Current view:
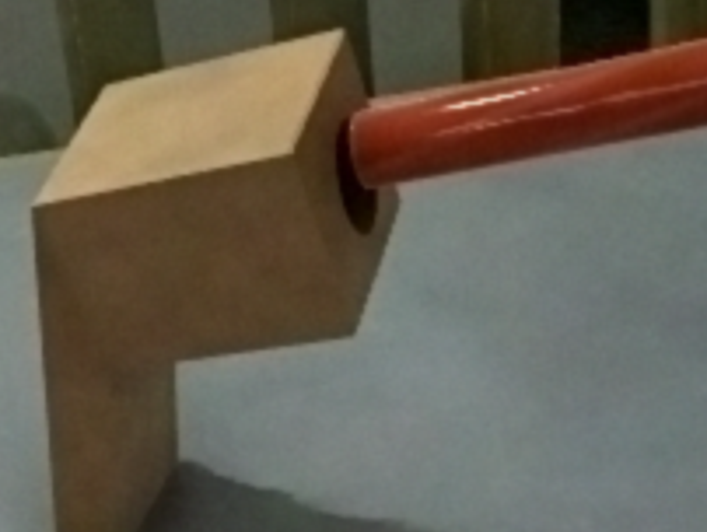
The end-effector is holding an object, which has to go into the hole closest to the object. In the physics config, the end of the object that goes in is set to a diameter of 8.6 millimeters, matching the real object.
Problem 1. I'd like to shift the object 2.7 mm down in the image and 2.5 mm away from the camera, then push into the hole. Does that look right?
Yes. It's already straight, so go ahead.
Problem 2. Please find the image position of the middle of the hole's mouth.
[357, 177]
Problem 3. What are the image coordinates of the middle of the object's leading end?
[361, 151]
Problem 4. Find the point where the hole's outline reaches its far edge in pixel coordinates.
[375, 173]
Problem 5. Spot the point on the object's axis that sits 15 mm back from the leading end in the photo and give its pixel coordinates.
[495, 124]
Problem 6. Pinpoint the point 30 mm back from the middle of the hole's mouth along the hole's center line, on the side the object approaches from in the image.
[629, 124]
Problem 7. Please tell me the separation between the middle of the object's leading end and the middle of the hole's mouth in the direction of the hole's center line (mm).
1.8
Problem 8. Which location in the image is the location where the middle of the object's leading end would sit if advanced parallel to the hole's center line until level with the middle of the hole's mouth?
[346, 154]
